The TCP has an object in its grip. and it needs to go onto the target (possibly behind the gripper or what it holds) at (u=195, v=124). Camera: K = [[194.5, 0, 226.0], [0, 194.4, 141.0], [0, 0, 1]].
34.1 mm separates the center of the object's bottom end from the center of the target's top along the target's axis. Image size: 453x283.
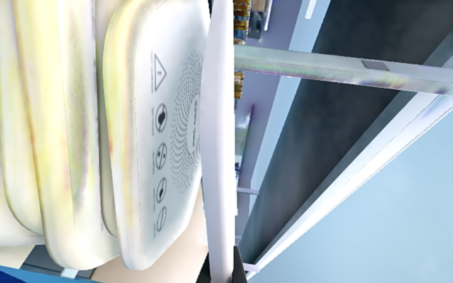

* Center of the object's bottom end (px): (223,146)
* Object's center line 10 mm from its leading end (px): (233,146)
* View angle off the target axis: 77°
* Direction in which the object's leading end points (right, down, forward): [-1.00, 0.01, 0.05]
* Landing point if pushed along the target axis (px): (190,142)
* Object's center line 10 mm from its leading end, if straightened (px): (233,148)
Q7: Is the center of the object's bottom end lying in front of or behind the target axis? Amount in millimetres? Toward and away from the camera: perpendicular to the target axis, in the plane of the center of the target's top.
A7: Hard to tell from this view: probably between 18.0 mm in front and 2.0 mm behind. I'd look again from closer, or from another side.
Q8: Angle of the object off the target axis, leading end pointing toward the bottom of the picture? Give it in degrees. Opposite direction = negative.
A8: 8
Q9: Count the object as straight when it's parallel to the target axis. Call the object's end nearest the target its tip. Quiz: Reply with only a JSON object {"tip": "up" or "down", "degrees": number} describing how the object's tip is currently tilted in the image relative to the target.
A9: {"tip": "down", "degrees": 8}
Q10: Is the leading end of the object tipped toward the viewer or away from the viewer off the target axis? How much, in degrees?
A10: 1° toward
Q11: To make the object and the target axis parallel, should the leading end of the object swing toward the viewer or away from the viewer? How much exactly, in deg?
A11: 1° away
